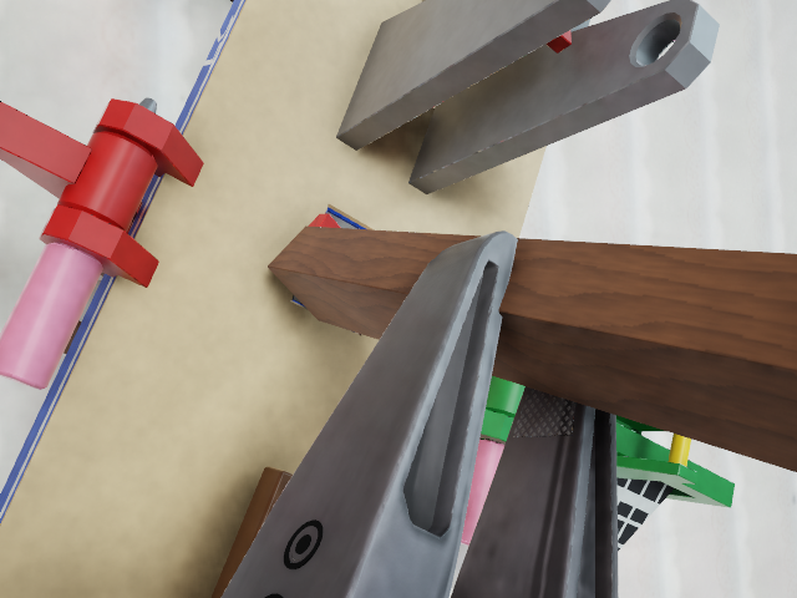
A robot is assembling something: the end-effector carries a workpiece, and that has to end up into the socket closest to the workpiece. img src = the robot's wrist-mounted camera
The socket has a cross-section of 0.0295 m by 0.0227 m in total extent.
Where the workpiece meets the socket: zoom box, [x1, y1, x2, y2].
[170, 70, 520, 420]
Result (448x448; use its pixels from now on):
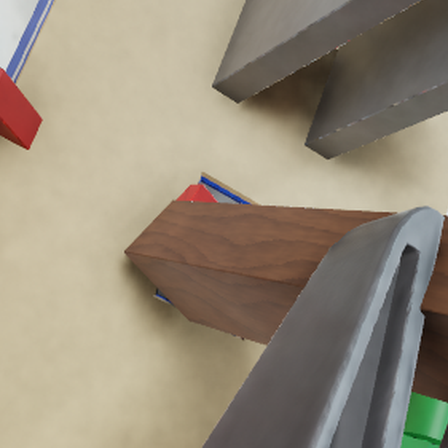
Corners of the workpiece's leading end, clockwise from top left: (189, 180), (249, 249), (186, 319), (121, 251)

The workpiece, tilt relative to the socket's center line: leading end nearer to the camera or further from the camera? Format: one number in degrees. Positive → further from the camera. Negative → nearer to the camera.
5
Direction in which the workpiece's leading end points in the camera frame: [-0.50, -0.10, 0.86]
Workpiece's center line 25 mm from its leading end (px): (238, 258)
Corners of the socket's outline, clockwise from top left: (202, 172), (285, 220), (243, 339), (155, 295)
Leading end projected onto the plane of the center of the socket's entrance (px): (175, 253)
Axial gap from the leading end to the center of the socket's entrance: 6 mm

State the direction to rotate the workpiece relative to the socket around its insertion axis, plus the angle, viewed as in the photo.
counterclockwise, 19°

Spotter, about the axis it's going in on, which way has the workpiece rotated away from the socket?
Clockwise

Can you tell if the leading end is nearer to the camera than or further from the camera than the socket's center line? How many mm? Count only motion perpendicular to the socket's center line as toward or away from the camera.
12 mm nearer

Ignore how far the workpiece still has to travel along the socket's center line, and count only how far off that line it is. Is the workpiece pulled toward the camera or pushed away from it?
pulled

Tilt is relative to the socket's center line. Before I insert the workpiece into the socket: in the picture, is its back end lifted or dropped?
Dropped

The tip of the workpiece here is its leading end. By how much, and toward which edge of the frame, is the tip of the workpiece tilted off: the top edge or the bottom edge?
10° toward the top edge
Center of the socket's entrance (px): (223, 256)
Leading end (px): (187, 250)
